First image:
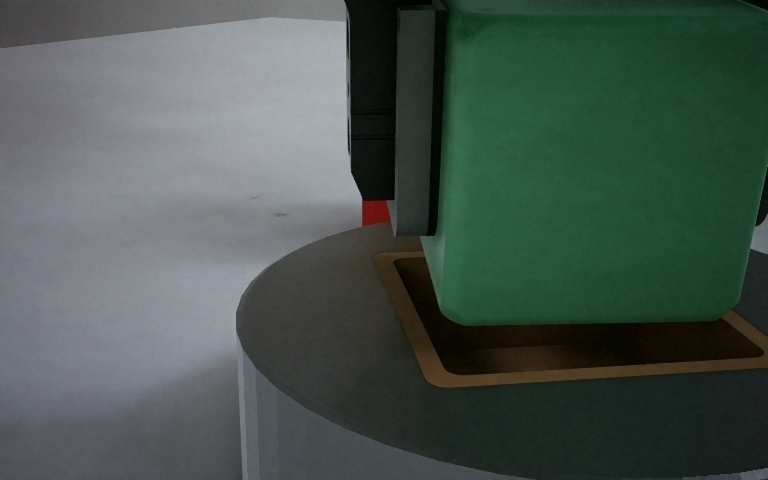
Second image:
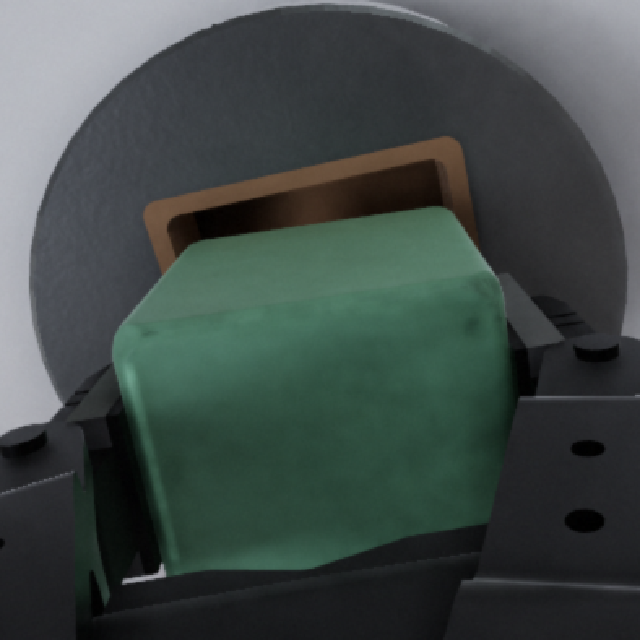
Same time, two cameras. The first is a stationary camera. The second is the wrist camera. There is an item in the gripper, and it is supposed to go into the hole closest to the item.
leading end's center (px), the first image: (555, 262)
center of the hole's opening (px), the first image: (557, 301)
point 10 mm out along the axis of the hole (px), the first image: (561, 248)
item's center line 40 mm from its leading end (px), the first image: (579, 40)
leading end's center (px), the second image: (339, 345)
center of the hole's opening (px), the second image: (336, 315)
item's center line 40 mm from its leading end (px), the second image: (335, 454)
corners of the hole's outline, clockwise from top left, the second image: (163, 218), (444, 155), (490, 401), (242, 456)
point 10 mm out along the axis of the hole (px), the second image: (336, 339)
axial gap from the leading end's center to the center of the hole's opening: 6.2 mm
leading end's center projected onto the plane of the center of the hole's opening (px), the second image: (339, 331)
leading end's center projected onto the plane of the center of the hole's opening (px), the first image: (552, 294)

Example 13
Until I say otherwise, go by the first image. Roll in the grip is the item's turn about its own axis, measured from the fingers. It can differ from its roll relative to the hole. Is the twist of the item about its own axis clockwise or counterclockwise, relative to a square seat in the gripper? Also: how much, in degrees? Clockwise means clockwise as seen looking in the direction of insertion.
0°

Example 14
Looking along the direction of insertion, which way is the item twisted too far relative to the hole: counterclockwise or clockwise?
clockwise

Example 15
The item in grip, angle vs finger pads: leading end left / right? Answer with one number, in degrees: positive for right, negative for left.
-1

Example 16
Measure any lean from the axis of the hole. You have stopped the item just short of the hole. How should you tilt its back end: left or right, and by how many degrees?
Left, 2°

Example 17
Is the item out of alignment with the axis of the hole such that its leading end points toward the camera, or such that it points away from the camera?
away

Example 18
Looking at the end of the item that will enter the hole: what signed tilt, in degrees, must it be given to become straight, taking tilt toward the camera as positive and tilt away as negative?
6°

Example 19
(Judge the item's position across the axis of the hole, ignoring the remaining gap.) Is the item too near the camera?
No

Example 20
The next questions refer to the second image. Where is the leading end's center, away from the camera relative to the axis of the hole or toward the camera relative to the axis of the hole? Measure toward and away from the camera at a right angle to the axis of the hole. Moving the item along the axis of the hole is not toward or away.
away

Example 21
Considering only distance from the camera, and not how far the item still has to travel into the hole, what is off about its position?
It is too far from the camera

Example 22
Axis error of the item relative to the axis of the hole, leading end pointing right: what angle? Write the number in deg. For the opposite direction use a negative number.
1

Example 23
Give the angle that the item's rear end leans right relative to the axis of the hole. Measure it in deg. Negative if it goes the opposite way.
-1
